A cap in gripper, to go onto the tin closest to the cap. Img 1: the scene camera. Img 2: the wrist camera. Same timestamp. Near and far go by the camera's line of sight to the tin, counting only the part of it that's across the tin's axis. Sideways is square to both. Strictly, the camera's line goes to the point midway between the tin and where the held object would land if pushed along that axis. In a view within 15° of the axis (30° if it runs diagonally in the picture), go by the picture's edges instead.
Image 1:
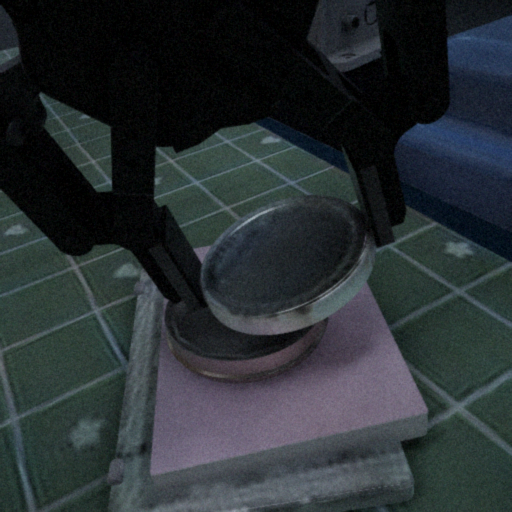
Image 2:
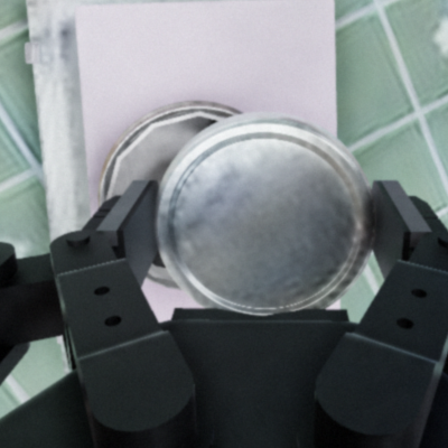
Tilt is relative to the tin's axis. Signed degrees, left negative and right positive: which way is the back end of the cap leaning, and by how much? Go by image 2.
-14°
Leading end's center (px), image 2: (264, 216)
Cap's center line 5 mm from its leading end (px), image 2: (264, 222)
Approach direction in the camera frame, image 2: [-0.21, -0.17, 0.96]
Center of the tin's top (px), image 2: (198, 201)
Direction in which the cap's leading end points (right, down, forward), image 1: [0.35, 0.72, 0.59]
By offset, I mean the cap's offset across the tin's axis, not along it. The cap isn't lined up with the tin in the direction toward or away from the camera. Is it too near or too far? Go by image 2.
Too far
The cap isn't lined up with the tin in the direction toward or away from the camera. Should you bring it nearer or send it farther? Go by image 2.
Nearer
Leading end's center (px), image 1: (288, 266)
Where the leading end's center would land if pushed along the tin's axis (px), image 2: (255, 202)
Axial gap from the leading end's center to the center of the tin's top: 15 mm
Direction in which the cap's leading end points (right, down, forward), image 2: [0.02, -0.23, 0.97]
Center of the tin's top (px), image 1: (243, 302)
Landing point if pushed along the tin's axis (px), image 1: (291, 297)
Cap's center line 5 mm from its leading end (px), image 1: (283, 257)
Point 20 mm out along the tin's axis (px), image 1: (235, 261)
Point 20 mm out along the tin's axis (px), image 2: (204, 220)
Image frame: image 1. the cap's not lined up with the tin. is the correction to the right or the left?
to the left
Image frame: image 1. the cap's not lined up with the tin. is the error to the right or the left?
to the right
